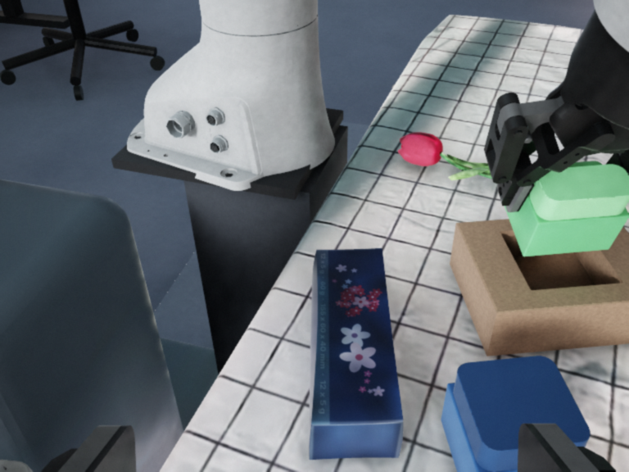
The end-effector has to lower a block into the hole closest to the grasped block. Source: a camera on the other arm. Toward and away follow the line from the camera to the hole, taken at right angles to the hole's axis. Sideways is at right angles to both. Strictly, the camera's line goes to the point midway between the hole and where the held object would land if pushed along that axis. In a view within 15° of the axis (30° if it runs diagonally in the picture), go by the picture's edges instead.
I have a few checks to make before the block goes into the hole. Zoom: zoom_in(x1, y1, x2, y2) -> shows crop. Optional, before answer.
zoom_in(379, 130, 629, 380)
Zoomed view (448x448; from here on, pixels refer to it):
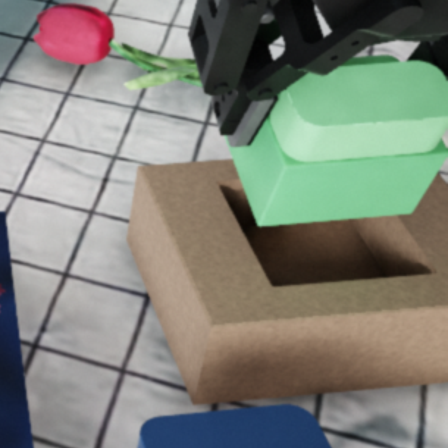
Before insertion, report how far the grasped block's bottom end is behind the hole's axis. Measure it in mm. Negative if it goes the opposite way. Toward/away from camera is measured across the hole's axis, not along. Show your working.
Leading end at [309, 159], hole at [321, 224]
Gap along the axis ≈ 26.3 mm
Pushed straight in, it lands at [295, 208]
Its miss has a component of 9.3 px away from the viewer
Scale that way ≈ 1.46 px/mm
Offset = 9.3 / 1.46 = 6.4 mm
Final answer: 6.4
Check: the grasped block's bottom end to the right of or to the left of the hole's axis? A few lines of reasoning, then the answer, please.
Leading end at [309, 159], hole at [321, 224]
Gap along the axis ≈ 26.3 mm
Pushed straight in, it lands at [295, 208]
Its miss has a component of 29.1 px to the left
Scale that way ≈ 2.55 px/mm
Offset = 29.1 / 2.55 = 11.4 mm
Final answer: left
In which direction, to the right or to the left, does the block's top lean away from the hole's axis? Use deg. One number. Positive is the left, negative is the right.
-7
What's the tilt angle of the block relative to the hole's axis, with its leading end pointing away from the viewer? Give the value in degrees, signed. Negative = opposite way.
12
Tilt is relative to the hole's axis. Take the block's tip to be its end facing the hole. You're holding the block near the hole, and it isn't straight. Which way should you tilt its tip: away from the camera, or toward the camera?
toward
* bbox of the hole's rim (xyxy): [215, 169, 438, 287]
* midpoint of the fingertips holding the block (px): [317, 118]
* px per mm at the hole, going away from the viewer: 1.5
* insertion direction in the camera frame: [0.02, 0.78, 0.63]
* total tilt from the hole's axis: 14 degrees
